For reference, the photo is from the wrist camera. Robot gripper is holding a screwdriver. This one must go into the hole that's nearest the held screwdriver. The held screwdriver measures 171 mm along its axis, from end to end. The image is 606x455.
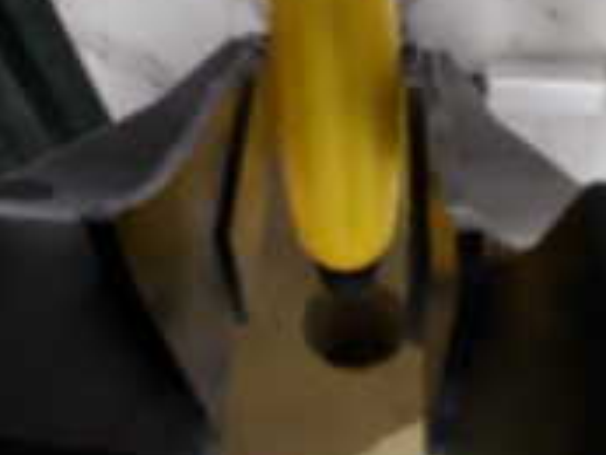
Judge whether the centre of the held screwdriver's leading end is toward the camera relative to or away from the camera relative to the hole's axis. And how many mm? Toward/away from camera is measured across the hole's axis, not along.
0.3 mm away
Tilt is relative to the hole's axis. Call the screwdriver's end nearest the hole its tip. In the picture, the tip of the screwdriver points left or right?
left
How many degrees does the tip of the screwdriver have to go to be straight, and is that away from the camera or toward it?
6°, away from the camera
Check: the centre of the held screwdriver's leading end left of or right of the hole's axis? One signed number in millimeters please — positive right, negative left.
-0.2
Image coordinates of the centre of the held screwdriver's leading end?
[348, 281]
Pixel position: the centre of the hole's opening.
[355, 321]
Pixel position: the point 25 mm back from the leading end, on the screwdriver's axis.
[343, 199]
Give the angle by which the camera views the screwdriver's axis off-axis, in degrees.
36
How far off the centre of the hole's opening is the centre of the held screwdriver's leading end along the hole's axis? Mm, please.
17.0 mm
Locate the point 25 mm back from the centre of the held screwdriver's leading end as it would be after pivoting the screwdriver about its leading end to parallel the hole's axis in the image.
[339, 211]
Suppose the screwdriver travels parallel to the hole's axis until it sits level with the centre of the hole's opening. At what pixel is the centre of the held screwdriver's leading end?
[354, 320]
